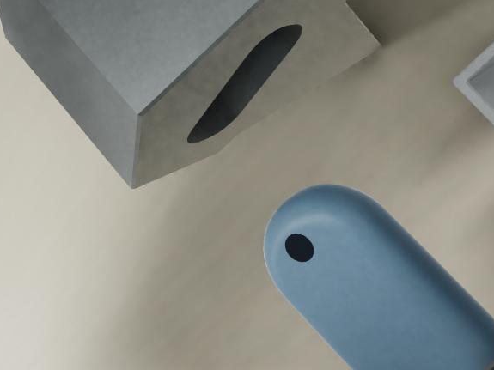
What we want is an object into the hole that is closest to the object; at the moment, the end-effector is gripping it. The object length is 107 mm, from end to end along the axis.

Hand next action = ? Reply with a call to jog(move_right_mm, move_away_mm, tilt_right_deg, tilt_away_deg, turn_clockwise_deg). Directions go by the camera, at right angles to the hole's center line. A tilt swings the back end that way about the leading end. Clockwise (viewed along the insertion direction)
jog(10.5, -2.1, -2, -5, 0)
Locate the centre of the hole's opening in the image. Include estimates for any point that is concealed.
[243, 87]
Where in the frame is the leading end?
[283, 202]
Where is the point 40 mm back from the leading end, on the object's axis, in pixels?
[416, 342]
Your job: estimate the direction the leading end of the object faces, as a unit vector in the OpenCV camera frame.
[-0.68, -0.72, 0.12]
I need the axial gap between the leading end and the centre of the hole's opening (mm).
24.5 mm
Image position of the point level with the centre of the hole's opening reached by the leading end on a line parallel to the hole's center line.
[210, 121]
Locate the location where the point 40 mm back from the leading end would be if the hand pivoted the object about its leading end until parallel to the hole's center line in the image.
[415, 349]
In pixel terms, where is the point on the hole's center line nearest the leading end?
[319, 168]
